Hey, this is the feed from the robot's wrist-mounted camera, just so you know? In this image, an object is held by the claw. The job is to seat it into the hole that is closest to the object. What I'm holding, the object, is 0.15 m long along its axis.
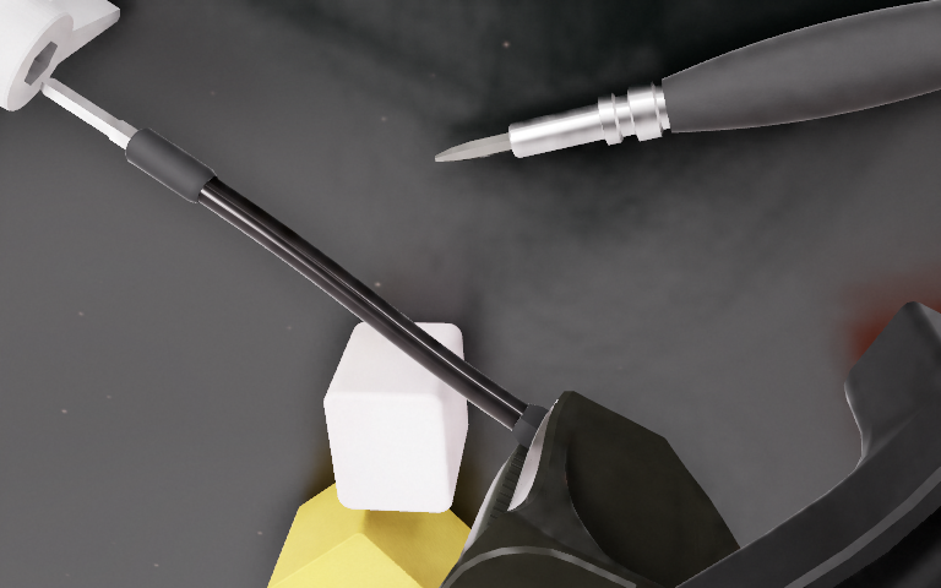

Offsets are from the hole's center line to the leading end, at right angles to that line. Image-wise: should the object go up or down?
Up

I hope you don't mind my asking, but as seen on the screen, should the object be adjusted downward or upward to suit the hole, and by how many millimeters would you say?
Upward, 3 mm

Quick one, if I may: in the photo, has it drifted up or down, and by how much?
Down, 3 mm

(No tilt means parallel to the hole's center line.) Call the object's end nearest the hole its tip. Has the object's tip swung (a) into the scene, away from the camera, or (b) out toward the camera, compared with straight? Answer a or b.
a
